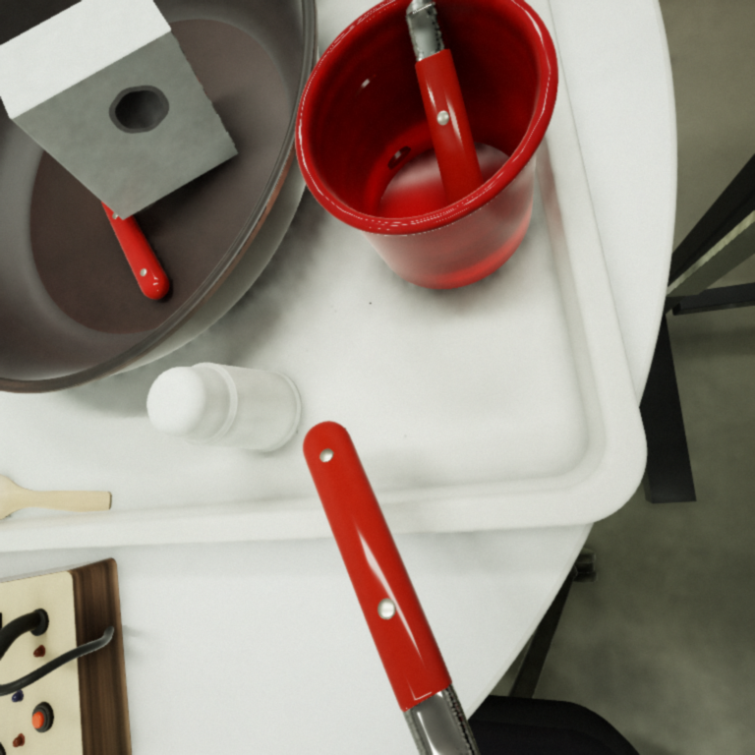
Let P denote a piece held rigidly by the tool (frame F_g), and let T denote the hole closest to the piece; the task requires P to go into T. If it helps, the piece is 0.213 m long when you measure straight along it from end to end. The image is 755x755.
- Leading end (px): x=319, y=426
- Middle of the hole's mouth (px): x=139, y=110
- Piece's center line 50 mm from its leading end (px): x=369, y=551
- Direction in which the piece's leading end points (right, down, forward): [-0.38, -0.66, 0.64]
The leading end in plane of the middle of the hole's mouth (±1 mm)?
No
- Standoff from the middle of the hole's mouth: 189.8 mm
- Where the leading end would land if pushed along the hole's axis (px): x=138, y=104
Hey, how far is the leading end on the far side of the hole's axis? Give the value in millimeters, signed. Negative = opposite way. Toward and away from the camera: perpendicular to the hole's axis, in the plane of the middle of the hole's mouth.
-2.5
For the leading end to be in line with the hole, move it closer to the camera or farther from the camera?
Farther
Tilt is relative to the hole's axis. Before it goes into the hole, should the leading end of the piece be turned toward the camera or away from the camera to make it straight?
toward
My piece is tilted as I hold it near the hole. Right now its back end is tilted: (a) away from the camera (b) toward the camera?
b
